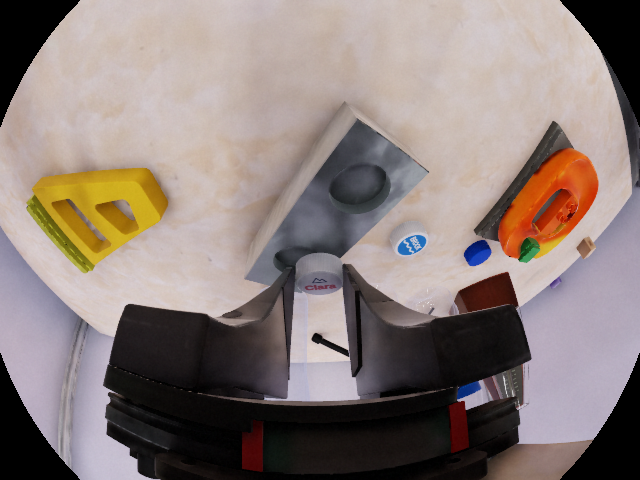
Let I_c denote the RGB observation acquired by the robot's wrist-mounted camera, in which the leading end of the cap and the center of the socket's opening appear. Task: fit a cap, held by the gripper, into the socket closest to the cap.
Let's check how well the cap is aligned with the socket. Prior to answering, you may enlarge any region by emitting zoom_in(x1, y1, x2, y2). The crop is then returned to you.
zoom_in(260, 160, 420, 320)
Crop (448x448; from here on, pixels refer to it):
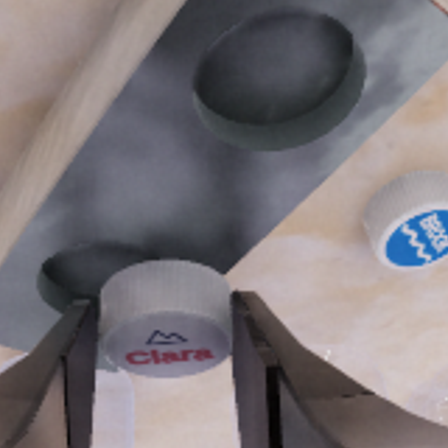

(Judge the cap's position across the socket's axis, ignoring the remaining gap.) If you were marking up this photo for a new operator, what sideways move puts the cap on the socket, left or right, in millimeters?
Left, 14.2 mm

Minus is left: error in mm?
14.2 mm

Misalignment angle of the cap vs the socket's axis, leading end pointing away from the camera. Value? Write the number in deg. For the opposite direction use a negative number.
0

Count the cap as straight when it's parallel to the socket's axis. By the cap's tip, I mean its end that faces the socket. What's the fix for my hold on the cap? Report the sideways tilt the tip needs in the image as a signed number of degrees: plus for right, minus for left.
-4°

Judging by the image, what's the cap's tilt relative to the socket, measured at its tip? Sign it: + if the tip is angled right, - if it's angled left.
4°

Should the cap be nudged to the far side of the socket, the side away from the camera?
No

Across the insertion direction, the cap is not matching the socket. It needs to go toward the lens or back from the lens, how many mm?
Toward the lens, 2.2 mm.

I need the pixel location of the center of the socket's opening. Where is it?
[103, 284]

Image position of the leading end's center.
[166, 300]

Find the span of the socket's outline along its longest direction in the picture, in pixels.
134

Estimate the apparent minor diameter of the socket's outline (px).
80

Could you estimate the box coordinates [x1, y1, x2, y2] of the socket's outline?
[36, 241, 171, 321]

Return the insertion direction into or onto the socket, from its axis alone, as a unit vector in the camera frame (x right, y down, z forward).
[-0.09, -0.75, 0.66]

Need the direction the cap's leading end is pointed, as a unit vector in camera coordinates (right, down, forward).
[-0.02, -0.75, 0.66]

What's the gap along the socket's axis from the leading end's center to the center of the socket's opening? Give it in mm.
4.1 mm

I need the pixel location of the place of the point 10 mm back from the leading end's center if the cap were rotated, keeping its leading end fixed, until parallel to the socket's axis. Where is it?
[170, 337]

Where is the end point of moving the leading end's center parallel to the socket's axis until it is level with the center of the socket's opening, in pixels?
[165, 285]
